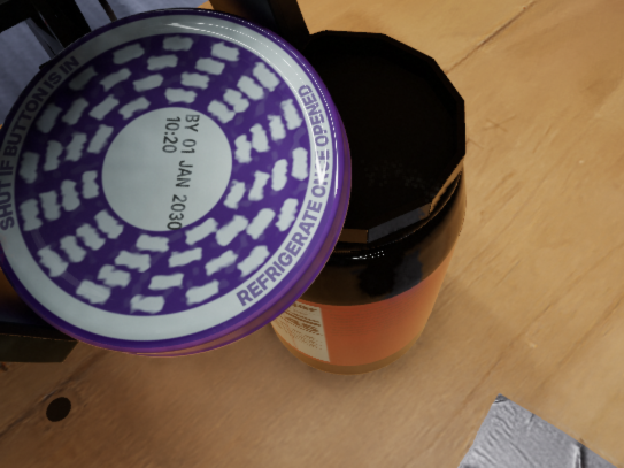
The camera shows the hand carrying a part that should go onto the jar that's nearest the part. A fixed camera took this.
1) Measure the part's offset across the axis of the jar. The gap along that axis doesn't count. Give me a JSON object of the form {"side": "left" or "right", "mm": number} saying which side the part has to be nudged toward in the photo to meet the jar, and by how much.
{"side": "right", "mm": 36.8}

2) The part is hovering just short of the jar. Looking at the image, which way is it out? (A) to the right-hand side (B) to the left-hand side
B

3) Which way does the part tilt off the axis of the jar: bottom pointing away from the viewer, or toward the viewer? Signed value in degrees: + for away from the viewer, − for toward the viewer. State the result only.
+13

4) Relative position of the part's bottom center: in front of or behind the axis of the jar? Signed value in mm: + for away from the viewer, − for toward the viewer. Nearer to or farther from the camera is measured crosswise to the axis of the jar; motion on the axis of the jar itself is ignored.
-16.0

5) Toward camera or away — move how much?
16.0 mm away from the camera.

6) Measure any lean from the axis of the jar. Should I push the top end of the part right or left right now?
Right

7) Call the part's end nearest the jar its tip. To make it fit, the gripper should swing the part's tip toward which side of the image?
Left
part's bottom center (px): (181,178)
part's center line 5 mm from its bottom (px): (171,170)
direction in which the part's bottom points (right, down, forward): [0.04, 0.27, 0.96]
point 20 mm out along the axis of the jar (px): (340,60)
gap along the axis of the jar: 14.0 mm
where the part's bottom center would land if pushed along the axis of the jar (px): (199,211)
